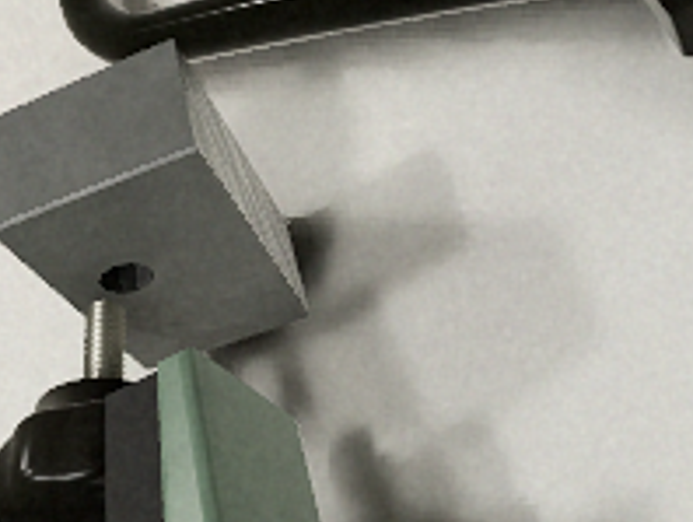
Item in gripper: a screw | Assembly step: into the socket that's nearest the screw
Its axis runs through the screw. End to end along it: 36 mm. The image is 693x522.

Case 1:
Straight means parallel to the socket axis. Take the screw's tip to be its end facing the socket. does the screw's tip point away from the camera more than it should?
yes
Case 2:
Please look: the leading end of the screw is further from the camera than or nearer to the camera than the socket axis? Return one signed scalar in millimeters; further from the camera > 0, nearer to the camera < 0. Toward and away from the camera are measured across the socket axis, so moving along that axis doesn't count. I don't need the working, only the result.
5.8
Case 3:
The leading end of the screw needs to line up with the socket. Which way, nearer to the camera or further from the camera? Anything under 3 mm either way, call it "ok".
nearer
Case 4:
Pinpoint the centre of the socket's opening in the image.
(126, 278)
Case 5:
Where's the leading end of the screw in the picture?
(105, 312)
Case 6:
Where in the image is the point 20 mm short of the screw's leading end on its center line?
(102, 433)
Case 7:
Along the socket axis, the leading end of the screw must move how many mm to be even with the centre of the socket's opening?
1.6 mm
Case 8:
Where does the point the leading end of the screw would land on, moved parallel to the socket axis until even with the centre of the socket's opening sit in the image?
(104, 303)
